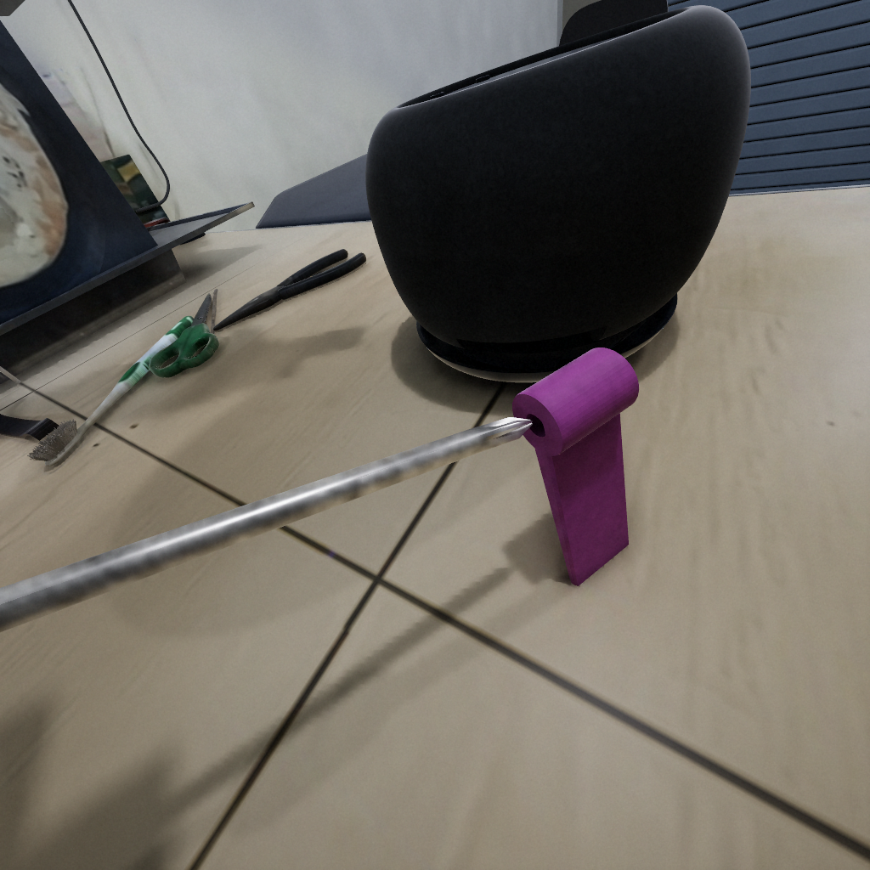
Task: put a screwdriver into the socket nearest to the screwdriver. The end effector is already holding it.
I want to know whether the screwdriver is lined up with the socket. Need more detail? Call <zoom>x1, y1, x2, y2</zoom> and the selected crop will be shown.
<zoom>450, 340, 580, 470</zoom>
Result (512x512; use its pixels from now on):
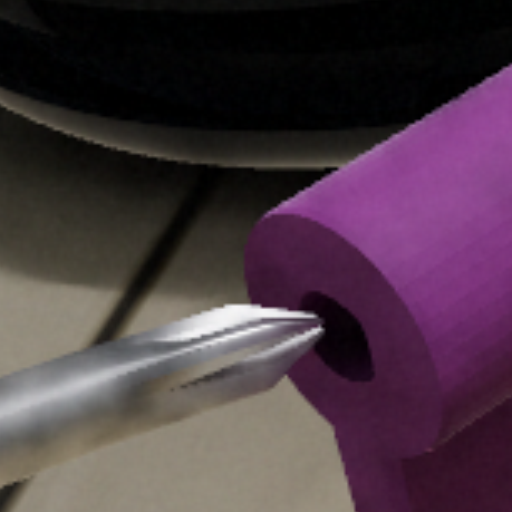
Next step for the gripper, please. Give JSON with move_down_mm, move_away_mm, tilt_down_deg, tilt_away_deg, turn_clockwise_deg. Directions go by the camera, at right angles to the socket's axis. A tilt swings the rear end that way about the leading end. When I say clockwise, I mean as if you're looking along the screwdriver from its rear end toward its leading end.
{"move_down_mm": 1.3, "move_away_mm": 1.0, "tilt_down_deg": 10, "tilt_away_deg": 11, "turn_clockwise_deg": 0}
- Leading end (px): (316, 324)
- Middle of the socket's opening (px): (336, 337)
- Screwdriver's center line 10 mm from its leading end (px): (181, 372)
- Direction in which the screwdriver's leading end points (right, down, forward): [0.87, -0.29, 0.39]
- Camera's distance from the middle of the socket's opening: 8.9 cm
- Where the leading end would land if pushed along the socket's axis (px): (331, 315)
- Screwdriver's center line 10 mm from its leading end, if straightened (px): (184, 408)
